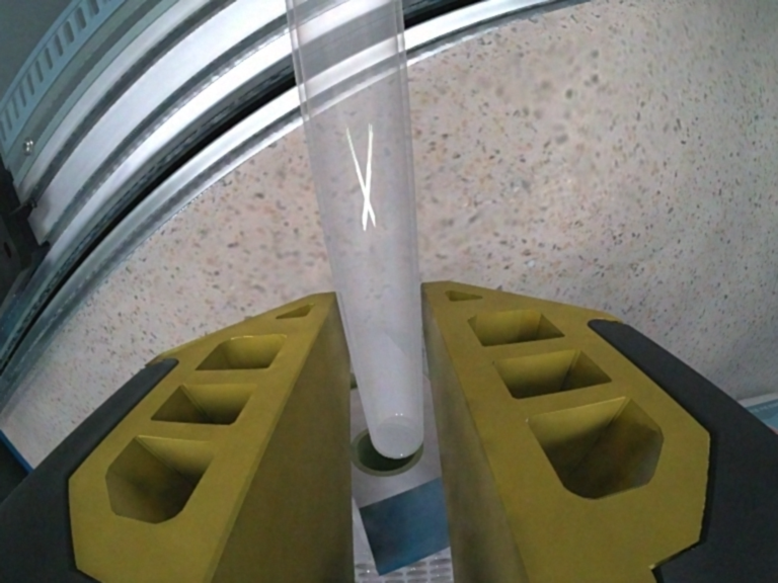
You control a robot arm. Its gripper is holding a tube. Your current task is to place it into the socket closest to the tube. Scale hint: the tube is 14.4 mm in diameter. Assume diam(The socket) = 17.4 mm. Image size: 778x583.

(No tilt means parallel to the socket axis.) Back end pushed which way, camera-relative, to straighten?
Away from the camera.
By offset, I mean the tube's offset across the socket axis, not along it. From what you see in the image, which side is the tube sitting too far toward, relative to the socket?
The right
